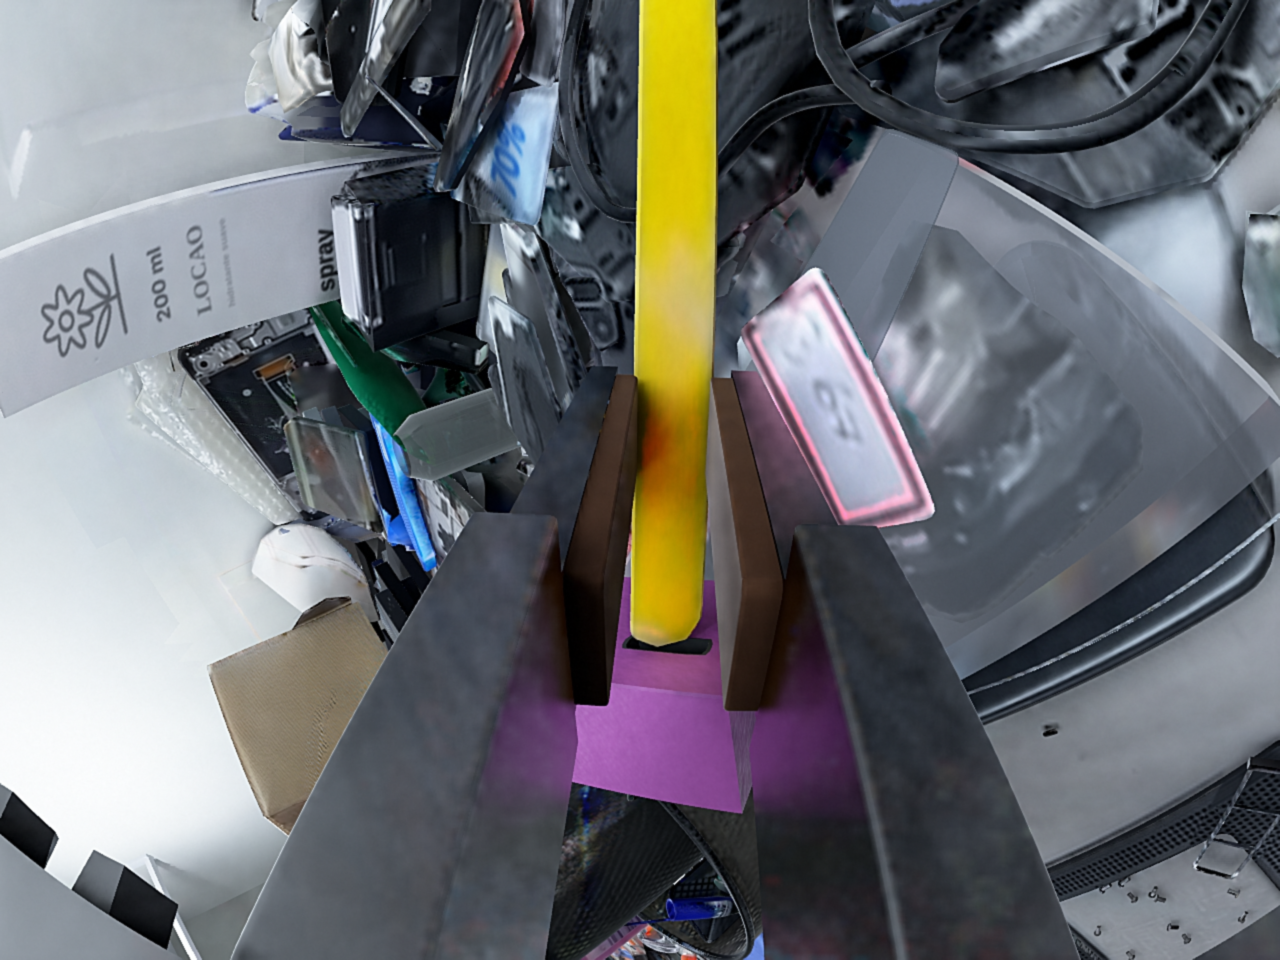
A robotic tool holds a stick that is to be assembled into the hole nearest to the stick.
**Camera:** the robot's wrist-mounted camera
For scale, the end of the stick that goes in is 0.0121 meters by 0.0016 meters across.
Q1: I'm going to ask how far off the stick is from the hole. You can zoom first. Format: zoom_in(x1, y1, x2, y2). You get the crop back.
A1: zoom_in(460, 380, 740, 660)
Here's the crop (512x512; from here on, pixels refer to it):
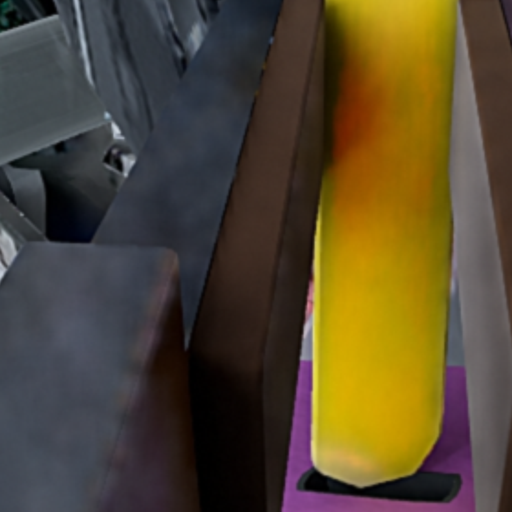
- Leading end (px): (372, 485)
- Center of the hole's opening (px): (378, 483)
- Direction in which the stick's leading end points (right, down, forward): [-0.01, 0.91, 0.40]
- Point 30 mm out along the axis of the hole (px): (320, 192)
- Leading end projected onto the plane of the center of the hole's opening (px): (371, 484)
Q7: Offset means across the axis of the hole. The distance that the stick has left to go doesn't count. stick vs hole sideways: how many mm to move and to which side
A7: 1 mm, right
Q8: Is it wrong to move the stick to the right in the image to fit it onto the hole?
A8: No
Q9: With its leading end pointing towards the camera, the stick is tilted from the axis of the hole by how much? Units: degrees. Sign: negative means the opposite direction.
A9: -5.4
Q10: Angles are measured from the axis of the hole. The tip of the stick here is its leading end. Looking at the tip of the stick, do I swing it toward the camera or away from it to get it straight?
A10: Toward
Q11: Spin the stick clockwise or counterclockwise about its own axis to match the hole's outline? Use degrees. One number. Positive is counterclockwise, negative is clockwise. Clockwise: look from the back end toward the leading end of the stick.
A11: -26.5
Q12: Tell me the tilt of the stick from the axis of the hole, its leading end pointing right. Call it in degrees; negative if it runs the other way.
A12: -10.4
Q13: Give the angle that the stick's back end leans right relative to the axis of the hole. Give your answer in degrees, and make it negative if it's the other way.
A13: 10.4
